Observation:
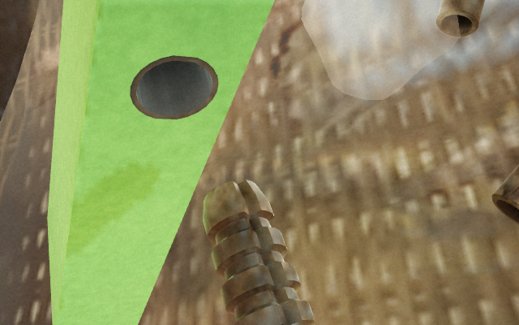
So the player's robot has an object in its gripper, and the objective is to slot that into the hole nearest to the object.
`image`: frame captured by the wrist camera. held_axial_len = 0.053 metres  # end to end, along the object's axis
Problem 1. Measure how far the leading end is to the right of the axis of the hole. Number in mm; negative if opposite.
3.2

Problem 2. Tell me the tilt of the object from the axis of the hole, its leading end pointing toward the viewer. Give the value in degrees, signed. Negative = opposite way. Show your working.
Leading end at [230, 193]
10 mm back along its center line: [252, 263]
If it were straight, that would be at [250, 261]
The difference has a component of 2.0 px away from the viewer
At about 3.4 px/mm, that's 2.0 / 3.4 = 0.6 mm
Its rear end leans asin(0.6 / 10) = 3° that way, so its leading end points toward the viewer
So: 3

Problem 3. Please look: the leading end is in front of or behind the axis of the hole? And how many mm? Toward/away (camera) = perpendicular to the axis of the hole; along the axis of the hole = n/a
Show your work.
Leading end at [230, 193], hole at [175, 89]
Gap along the axis ≈ 12.4 mm
Pushed straight in, it lands at [209, 123]
Its miss has a component of 40.9 px away from the viewer
Scale that way ≈ 4.94 px/mm
Offset = 40.9 / 4.94 = 8.3 mm
So: 8.3 mm behind
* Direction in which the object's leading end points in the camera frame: [-0.30, -0.81, 0.51]
